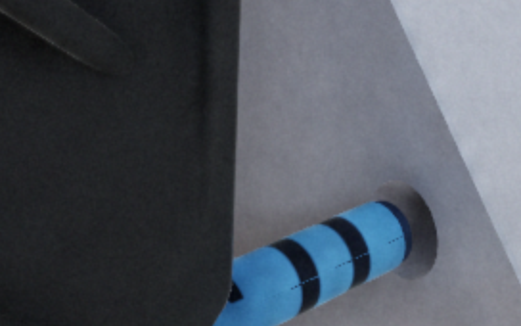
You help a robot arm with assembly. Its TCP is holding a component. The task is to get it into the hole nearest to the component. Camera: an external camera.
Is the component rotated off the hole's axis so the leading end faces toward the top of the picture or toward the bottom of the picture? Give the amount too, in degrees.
4° up

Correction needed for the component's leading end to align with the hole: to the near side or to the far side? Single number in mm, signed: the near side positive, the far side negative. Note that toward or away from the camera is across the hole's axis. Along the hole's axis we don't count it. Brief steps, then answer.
Leading end at (390, 230), hole at (402, 230)
Gap along the axis ≈ 1.9 mm
Pushed straight in, it lands at (403, 226)
Its miss has a component of 2.5 px to the near side
Scale that way ≈ 5.55 px/mm
Offset = 2.5 / 5.55 = 0.5 mm
Final answer: -0.5

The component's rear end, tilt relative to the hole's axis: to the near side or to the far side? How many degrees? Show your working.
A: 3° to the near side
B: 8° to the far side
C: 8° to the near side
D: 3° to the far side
Leading end at (390, 230)
20 mm back along its center line: (247, 295)
If it were straight, that would be at (238, 283)
The difference has a component of 4.6 px to the near side
At about 5.38 px/mm, that's 4.6 / 5.38 = 0.9 mm
Its rear end leans asin(0.9 / 20) = 3° that way, so its leading end points to the far side
Final answer: A

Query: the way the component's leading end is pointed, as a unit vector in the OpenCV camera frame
[0.59, -0.23, 0.77]

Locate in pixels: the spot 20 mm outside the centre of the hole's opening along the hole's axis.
(252, 281)
